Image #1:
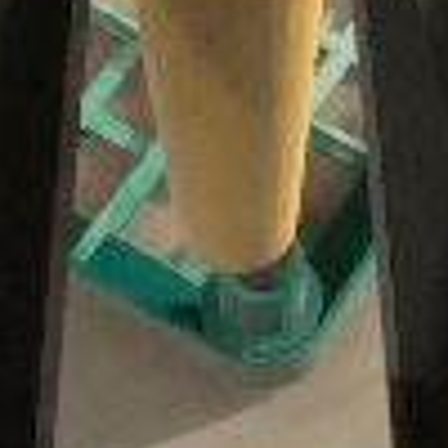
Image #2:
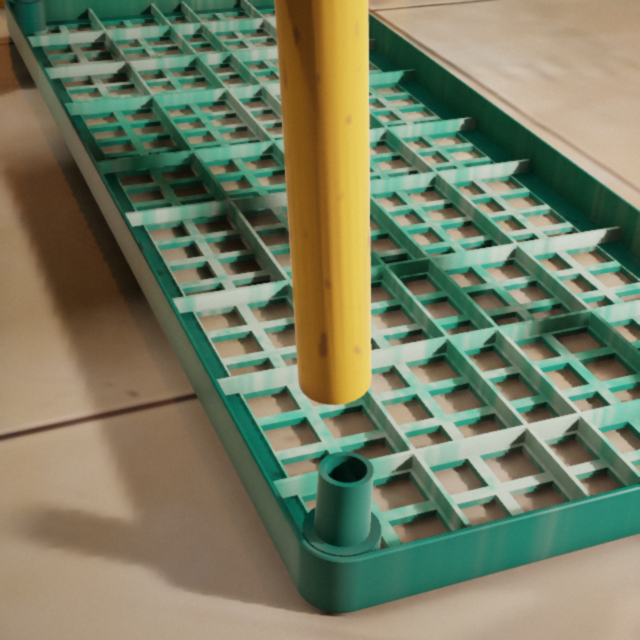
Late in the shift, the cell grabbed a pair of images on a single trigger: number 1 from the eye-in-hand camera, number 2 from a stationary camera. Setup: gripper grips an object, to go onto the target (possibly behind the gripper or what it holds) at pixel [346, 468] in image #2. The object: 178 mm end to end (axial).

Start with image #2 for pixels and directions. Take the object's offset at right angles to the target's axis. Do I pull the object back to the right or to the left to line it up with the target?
right
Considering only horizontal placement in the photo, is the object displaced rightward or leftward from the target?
It's displaced leftward.
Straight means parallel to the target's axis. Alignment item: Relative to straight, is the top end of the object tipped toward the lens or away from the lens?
The top end is tipped 7° toward the lens.
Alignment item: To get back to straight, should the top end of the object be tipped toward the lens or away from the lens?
The top end should be tipped 7° away from the lens.
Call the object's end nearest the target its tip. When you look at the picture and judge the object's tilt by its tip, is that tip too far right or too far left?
The tip is too far right.
